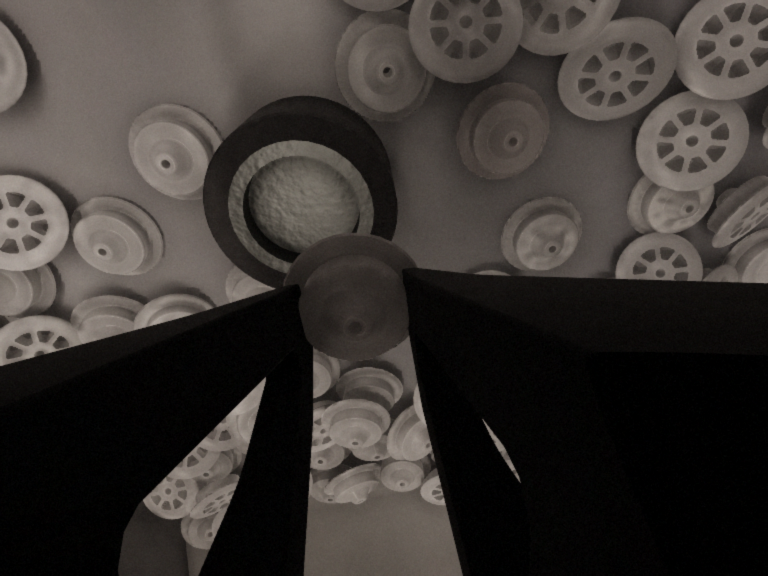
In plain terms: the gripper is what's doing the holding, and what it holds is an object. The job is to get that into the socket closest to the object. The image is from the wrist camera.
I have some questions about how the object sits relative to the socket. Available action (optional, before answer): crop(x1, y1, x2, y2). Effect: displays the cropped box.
crop(230, 50, 630, 450)
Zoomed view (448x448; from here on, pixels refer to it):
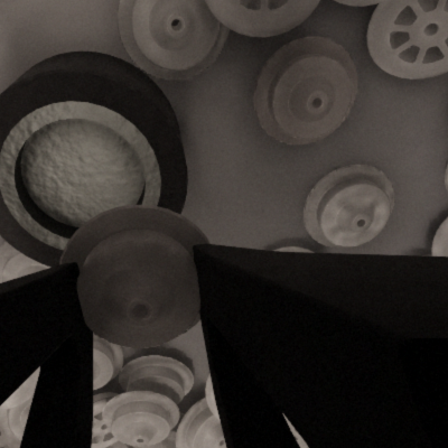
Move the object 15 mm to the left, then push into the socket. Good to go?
Not yet. Swing the object's back end 5 deg away from the viewer, pivoting on its leading end. Then make that move, and slide it straight in.
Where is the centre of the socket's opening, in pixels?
(80, 183)
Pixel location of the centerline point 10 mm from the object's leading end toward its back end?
(140, 306)
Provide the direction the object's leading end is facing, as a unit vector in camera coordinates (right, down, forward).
[-0.07, -0.45, 0.89]
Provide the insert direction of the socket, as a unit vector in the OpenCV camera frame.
[-0.05, -0.53, 0.85]
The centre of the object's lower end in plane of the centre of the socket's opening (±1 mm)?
no
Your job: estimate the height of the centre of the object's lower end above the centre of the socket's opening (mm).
37 mm
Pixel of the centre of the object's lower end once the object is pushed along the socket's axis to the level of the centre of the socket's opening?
(141, 194)
